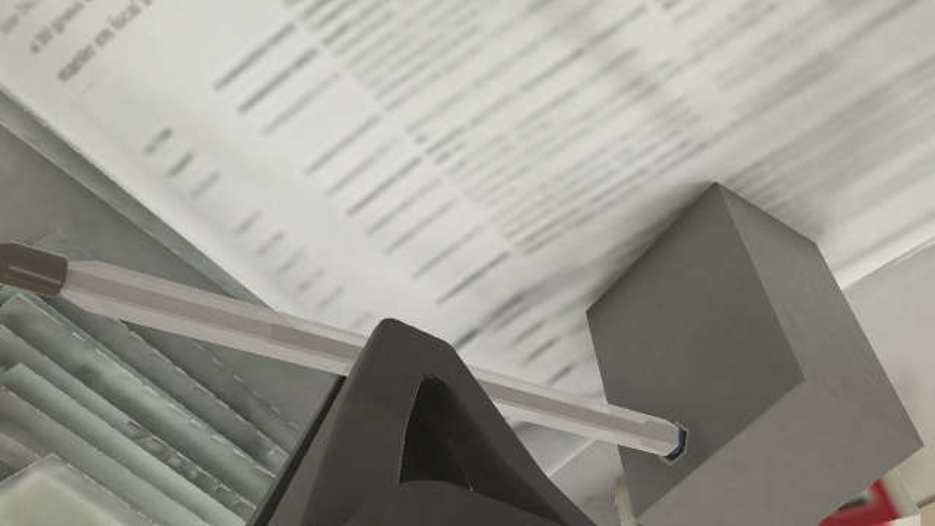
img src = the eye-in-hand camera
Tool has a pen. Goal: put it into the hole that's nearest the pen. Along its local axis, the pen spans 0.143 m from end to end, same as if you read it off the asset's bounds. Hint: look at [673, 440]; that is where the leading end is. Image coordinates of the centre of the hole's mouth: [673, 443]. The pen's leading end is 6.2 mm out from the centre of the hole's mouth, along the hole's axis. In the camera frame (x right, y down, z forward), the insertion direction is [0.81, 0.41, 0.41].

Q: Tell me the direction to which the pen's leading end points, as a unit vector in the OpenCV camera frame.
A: [0.78, 0.27, 0.57]

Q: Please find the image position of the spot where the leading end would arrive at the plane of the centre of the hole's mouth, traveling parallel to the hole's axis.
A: [694, 449]

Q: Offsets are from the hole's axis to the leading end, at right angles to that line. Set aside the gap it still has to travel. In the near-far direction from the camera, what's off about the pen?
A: It's too near the camera.

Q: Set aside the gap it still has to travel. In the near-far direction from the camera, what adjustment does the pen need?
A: Move it farther from the camera.

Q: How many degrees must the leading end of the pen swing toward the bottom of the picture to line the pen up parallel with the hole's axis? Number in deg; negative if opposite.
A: 7.1

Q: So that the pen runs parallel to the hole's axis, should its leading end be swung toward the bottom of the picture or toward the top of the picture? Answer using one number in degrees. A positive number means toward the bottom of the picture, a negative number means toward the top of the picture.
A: 7.1

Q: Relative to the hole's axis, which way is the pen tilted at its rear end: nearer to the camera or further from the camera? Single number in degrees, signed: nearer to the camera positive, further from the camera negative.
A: 10.0

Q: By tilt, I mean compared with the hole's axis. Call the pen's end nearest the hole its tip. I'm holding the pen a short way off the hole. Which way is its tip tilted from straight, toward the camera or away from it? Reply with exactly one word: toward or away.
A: away
